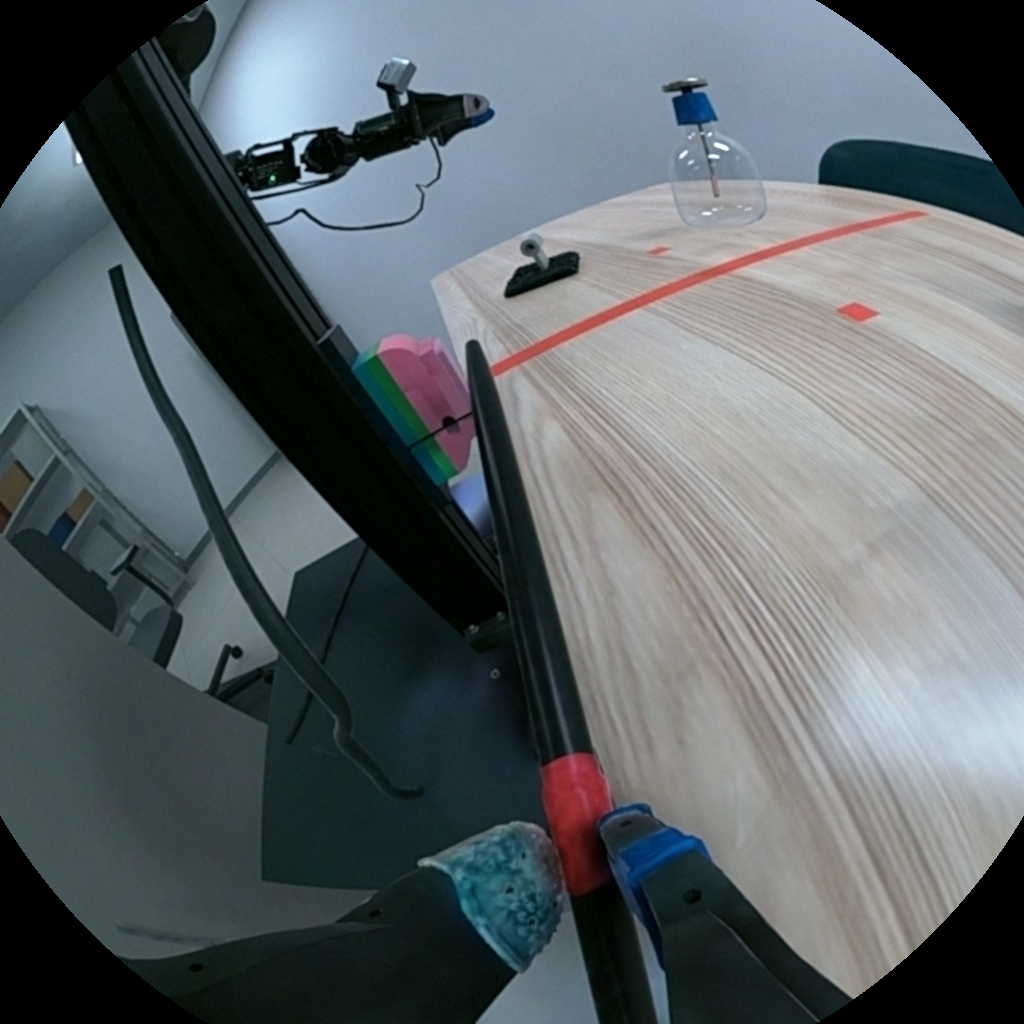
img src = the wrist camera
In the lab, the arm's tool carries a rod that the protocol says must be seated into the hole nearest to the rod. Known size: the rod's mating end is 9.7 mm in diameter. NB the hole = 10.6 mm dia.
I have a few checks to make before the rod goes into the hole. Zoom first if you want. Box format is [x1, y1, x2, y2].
[380, 160, 600, 380]
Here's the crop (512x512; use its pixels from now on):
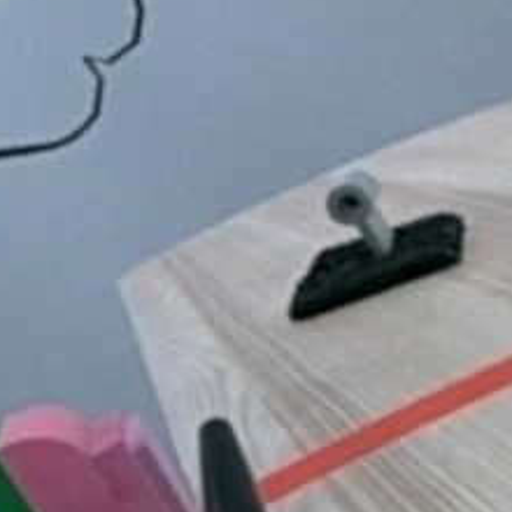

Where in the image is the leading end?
(214, 427)

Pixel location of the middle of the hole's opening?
(348, 205)

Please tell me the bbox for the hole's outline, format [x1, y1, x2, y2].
[335, 194, 360, 217]

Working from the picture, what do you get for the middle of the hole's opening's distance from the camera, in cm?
42.9 cm

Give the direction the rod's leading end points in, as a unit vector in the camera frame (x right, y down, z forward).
[-0.17, -0.76, 0.63]

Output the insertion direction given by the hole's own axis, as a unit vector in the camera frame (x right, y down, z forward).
[0.17, -0.75, 0.64]

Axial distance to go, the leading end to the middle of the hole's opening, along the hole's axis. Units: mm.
Unclear from nearly end-on: roughly 226 to 270 mm. A side view would help.

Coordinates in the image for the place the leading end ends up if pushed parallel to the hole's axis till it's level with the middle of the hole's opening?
(358, 192)

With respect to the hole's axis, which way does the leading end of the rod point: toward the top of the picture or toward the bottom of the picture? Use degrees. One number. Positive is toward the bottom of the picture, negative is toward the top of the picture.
-1.2

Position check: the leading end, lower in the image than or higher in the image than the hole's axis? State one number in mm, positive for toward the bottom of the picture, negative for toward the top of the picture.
-6.3

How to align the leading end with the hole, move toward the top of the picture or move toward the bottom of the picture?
Down

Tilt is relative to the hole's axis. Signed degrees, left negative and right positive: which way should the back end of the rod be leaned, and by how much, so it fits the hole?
-19.6°

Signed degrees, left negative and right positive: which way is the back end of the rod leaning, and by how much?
+19.6°

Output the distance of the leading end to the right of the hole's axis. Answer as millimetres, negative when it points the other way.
4.3

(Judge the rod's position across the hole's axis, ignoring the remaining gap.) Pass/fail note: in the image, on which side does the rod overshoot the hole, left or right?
Right

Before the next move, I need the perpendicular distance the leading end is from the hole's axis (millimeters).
7.6
